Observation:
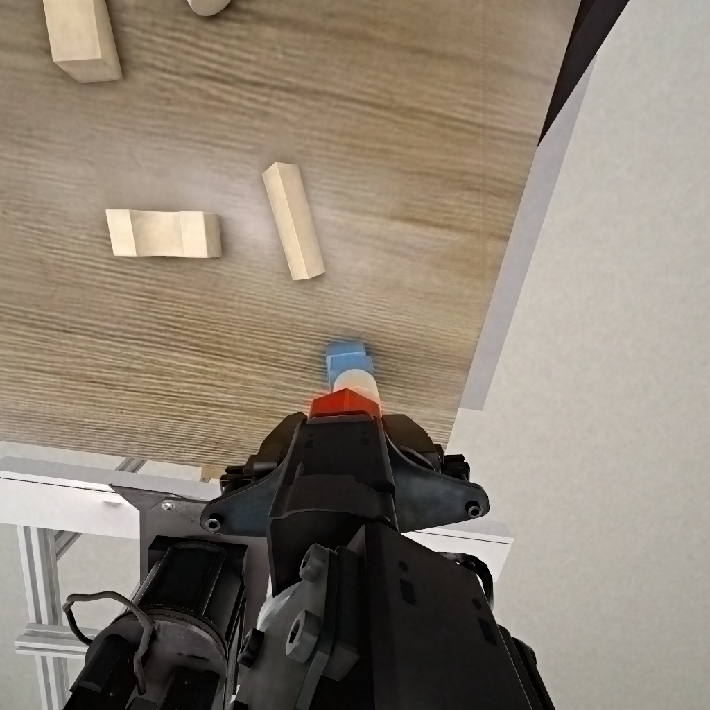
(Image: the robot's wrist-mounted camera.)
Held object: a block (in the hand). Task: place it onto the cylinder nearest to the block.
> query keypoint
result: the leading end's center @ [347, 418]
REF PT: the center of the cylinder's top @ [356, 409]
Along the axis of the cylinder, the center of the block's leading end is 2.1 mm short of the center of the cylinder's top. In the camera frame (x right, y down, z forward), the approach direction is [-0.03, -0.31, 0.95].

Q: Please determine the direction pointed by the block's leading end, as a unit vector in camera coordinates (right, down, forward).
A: [-0.02, -0.32, 0.95]
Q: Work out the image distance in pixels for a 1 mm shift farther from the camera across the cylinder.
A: 1.6
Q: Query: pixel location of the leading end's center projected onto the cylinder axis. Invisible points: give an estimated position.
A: [356, 411]
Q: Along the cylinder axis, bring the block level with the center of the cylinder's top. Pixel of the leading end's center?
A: [347, 417]
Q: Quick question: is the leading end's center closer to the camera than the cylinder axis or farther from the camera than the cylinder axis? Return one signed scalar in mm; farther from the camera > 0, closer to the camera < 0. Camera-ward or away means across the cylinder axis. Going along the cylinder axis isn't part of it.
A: 4.5
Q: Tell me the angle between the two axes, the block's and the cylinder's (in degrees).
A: 1°
